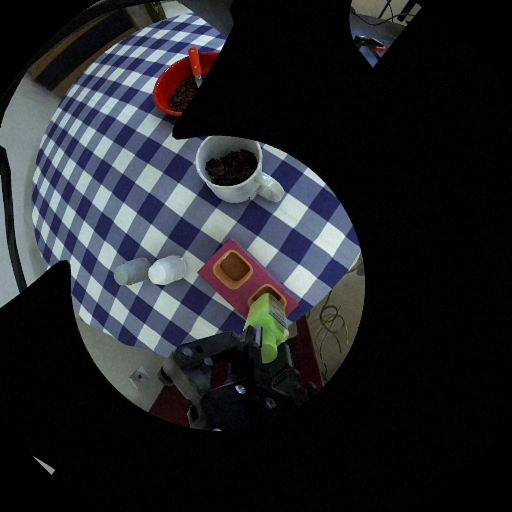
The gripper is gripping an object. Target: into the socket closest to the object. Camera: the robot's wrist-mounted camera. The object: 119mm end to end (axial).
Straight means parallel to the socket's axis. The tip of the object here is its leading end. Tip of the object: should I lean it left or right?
Left.
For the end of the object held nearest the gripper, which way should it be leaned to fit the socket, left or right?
right
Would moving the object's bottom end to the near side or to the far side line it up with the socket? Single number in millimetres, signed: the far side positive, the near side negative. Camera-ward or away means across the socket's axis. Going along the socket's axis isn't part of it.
-7.4
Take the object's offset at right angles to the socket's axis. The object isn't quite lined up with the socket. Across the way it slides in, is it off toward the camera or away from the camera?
away
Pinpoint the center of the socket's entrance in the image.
(267, 303)
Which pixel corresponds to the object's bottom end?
(267, 308)
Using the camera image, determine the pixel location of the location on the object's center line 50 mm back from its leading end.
(266, 324)
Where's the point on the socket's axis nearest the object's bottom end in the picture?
(267, 303)
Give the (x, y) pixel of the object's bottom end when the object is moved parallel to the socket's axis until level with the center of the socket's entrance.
(267, 308)
